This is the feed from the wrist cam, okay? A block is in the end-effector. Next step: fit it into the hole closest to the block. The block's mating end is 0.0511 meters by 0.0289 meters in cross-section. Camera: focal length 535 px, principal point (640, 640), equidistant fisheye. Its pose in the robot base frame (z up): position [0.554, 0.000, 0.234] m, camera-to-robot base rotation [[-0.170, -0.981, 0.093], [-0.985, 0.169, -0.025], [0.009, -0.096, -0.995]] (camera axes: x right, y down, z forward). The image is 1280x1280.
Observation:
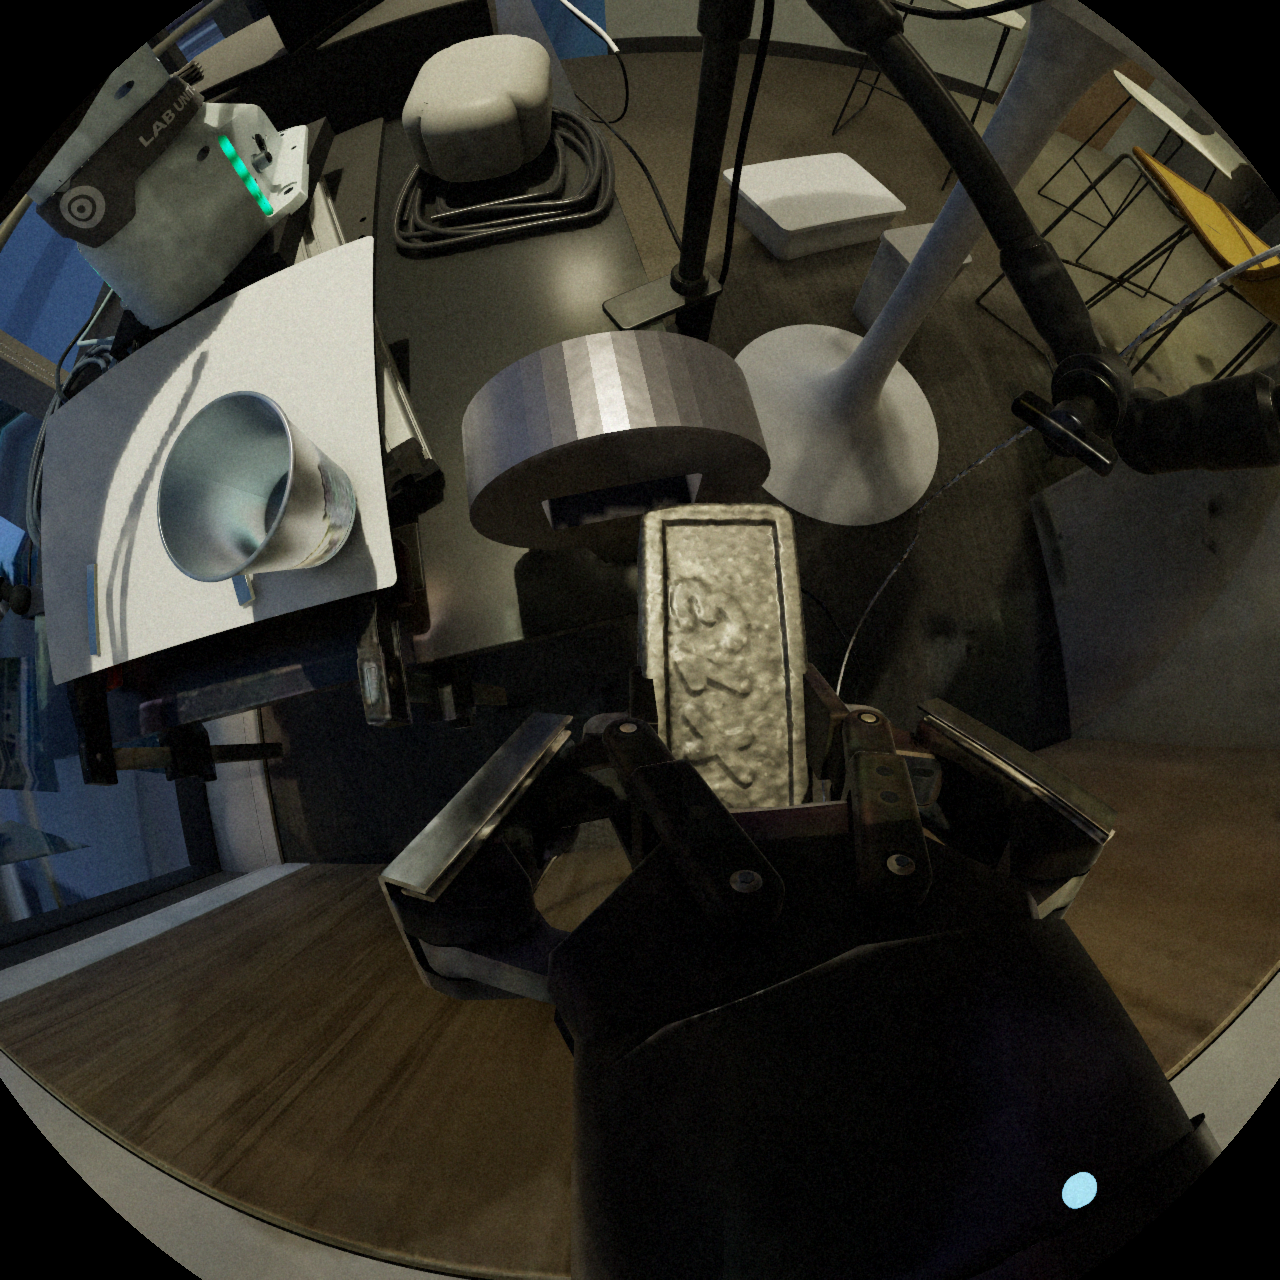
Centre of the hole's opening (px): (622, 502)
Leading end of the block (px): (711, 516)
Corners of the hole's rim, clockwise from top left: (538, 501), (703, 472), (693, 505), (553, 530)
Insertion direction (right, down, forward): [-0.18, -0.98, 0.09]
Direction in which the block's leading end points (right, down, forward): [-0.02, -0.98, 0.18]
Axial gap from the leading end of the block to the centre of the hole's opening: 12 mm
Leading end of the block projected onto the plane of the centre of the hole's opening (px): (704, 485)
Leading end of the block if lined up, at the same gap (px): (628, 534)
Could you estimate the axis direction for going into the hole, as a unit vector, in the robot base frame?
[1.00, 0.01, 0.00]
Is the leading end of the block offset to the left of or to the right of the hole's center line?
Right
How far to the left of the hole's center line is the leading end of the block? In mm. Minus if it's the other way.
-30
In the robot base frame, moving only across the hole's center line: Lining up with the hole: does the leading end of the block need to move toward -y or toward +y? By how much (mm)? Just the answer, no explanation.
29 mm +y
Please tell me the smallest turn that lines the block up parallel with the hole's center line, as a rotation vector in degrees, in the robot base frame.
[0, -5, 9]
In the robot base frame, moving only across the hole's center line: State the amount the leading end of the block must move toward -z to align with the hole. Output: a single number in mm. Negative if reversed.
+4
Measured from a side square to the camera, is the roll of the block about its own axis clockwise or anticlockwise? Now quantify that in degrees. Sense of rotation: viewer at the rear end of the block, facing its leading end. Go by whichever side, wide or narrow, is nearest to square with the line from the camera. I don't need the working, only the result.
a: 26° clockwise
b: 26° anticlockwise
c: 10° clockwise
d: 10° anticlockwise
c
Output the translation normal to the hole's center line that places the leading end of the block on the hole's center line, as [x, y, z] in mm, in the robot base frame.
[-0.4, 29.3, -3.9]
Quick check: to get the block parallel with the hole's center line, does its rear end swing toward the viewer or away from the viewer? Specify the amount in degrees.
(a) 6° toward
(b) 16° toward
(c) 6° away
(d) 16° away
c
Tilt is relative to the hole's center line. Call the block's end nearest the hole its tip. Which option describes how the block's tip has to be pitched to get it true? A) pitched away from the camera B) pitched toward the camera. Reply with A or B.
B
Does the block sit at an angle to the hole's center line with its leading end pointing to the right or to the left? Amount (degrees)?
9° right
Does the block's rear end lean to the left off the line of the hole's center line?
Yes
